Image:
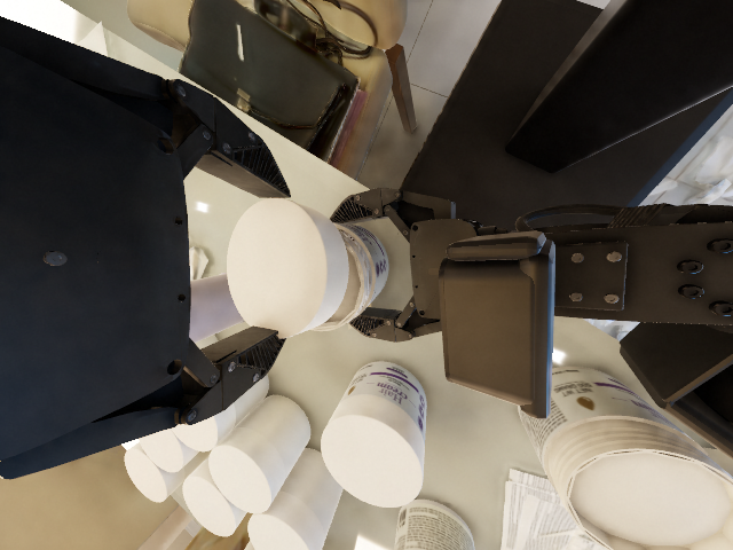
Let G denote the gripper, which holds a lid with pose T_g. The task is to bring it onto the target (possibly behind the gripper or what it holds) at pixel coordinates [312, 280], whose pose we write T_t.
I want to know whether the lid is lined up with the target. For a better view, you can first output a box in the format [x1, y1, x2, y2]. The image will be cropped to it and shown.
[200, 100, 470, 370]
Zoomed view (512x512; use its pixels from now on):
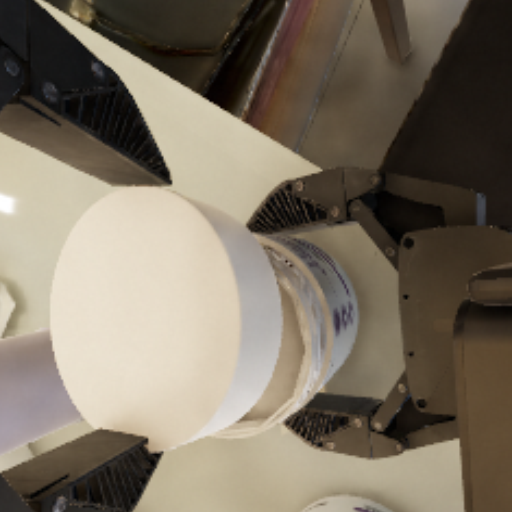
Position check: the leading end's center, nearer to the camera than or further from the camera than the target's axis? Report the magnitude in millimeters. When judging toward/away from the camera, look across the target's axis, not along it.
5 mm further
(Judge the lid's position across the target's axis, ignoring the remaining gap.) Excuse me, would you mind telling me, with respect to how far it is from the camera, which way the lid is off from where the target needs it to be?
Too far from the camera
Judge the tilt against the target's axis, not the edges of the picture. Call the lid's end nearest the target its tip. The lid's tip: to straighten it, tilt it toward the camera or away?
Away, by 6°.
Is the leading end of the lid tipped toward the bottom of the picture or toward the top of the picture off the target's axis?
Down
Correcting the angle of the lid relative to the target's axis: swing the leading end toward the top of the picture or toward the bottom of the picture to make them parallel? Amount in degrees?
10° up
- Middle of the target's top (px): (213, 342)
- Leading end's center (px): (182, 319)
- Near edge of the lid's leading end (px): (277, 283)
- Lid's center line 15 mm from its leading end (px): (155, 320)
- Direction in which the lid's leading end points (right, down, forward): [0.43, -0.04, 0.90]
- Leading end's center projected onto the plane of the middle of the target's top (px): (195, 316)
